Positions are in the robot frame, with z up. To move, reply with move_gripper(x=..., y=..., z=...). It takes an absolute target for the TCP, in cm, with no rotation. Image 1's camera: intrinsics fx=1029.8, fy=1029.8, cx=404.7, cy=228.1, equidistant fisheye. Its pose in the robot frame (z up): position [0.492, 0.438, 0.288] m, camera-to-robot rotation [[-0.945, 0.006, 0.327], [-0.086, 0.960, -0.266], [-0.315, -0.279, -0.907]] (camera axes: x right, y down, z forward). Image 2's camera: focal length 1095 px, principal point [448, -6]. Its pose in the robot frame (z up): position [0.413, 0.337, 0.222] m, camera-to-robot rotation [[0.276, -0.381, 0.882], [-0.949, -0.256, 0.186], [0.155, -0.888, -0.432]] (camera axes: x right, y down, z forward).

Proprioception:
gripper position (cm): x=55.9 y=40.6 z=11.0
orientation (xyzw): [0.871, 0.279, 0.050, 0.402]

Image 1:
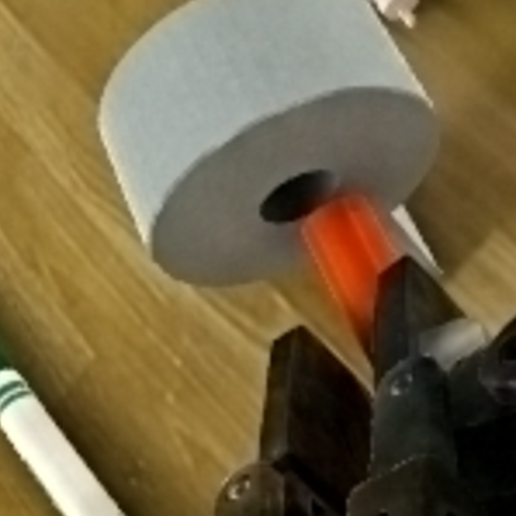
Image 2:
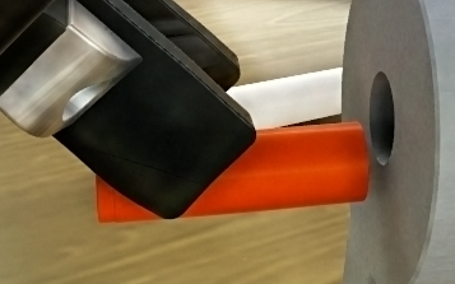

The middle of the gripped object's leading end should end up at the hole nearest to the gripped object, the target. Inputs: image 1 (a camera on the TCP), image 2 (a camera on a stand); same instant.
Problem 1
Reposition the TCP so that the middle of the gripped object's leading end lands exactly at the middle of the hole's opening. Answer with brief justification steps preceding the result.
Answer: Now at x=55.9 y=40.6 z=11.0
Move by x=0.4 y=-0.1 z=0.7
x: 55.9 + 0.4 = 56.3
y: 40.6 - 0.1 = 40.5
z: 11.0 + 0.7 = 11.7
Answer: move_gripper(x=56.3, y=40.5, z=11.7)
